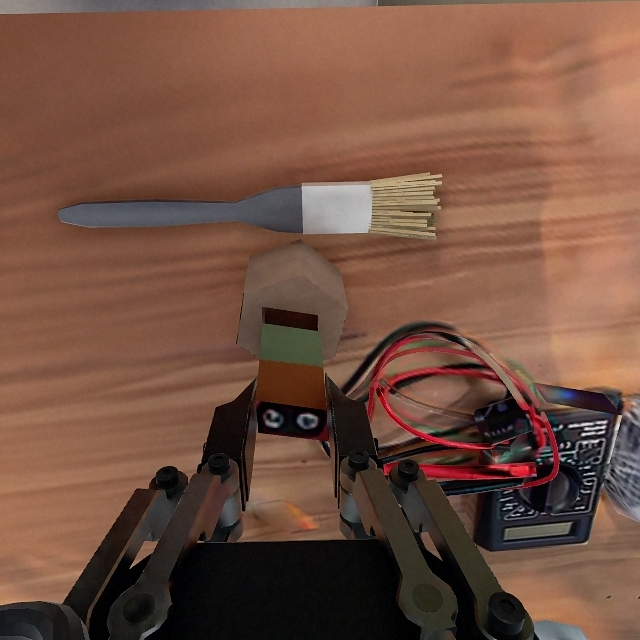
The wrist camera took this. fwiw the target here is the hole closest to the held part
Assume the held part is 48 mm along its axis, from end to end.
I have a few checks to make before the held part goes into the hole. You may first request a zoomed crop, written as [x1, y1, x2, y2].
[170, 280, 370, 480]
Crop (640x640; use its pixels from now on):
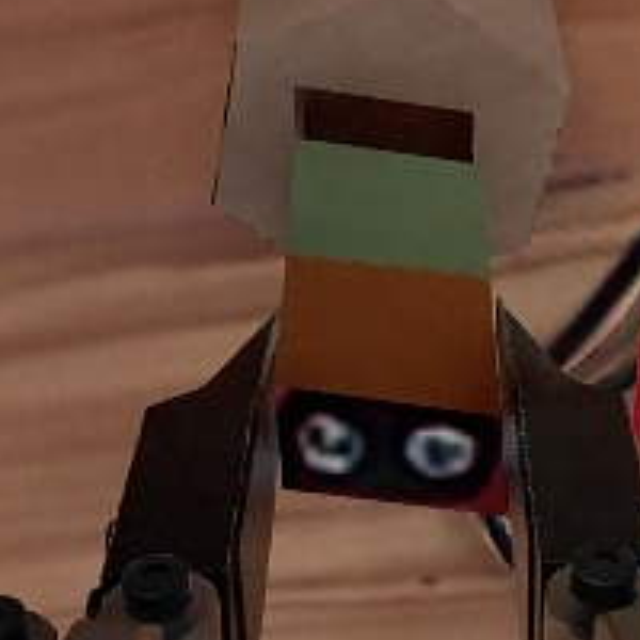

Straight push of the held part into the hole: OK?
No. Tilt the held part's tail end 3.5 degrees towards the camera, pivoting on its leading end. Move the held part 0.8 mm left. Then slide it straight in.
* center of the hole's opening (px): (388, 149)
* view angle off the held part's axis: 37.2 degrees
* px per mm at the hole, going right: 6.9
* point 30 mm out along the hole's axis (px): (389, 272)
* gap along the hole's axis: 12.8 mm
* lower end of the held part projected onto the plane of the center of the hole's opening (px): (394, 150)
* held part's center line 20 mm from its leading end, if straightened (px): (396, 286)
